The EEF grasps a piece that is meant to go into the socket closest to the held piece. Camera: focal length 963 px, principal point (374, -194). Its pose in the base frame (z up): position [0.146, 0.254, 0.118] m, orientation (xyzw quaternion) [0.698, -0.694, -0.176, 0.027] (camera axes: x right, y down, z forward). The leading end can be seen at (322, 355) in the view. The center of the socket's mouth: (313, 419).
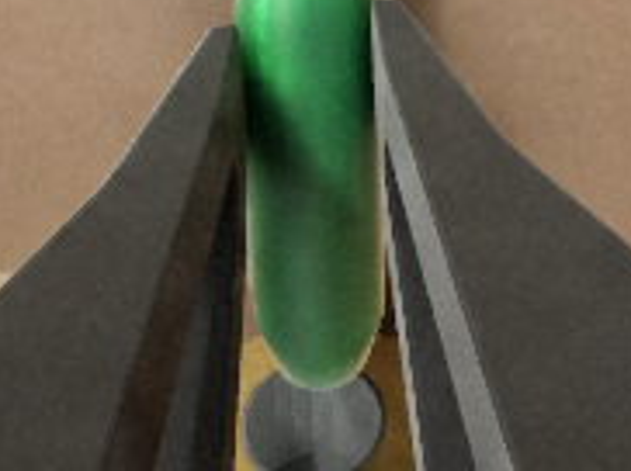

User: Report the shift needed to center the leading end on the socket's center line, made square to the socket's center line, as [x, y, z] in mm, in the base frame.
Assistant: [0.0, 0.8, 2.8]
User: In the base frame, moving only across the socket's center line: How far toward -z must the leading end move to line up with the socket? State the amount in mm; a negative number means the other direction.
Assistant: -3
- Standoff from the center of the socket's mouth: 8 mm
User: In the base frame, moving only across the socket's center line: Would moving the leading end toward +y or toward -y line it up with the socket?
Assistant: +y
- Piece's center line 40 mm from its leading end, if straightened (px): (308, 93)
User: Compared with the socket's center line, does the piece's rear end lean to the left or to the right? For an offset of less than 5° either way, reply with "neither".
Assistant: neither
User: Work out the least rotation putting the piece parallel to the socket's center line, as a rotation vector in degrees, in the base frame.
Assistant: [0, 0, 0]
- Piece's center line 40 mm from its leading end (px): (310, 93)
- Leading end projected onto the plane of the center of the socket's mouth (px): (324, 402)
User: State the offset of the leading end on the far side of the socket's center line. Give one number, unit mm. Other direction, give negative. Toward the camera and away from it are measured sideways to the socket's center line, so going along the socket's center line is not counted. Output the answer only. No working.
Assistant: 2
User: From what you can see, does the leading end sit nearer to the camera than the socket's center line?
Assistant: No
